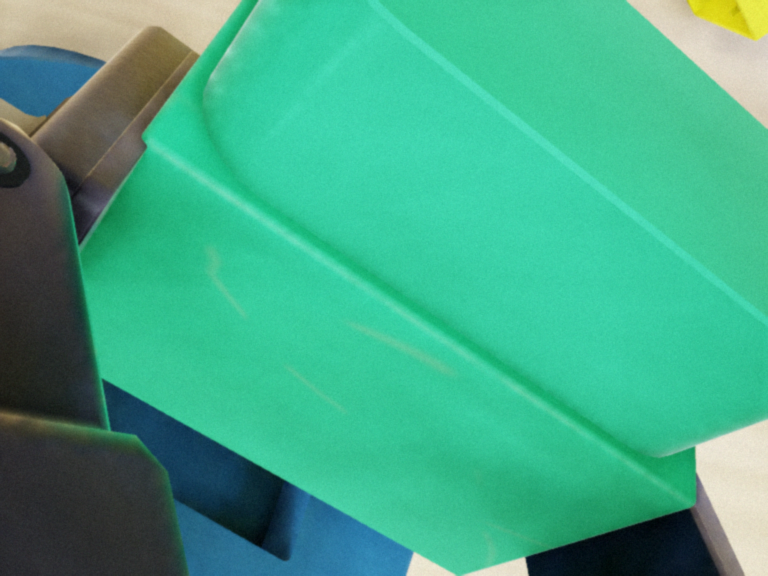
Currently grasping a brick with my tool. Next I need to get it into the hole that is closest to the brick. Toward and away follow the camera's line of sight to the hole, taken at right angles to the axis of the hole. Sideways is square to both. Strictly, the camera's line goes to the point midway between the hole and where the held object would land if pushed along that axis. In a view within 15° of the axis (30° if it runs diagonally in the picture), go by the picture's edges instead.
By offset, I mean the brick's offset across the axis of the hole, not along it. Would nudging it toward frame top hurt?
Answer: No

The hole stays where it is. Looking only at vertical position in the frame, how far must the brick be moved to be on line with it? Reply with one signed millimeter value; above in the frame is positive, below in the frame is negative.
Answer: +12.5 mm

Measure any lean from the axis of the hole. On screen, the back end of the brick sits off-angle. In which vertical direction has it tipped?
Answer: Up

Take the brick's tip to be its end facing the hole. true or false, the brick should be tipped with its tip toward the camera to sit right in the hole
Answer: true

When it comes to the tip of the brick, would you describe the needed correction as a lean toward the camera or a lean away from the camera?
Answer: Toward

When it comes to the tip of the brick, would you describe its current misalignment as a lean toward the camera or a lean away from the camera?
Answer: Away

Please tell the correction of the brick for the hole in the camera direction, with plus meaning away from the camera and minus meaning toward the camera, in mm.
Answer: -1.3 mm

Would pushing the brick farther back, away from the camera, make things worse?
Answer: Yes
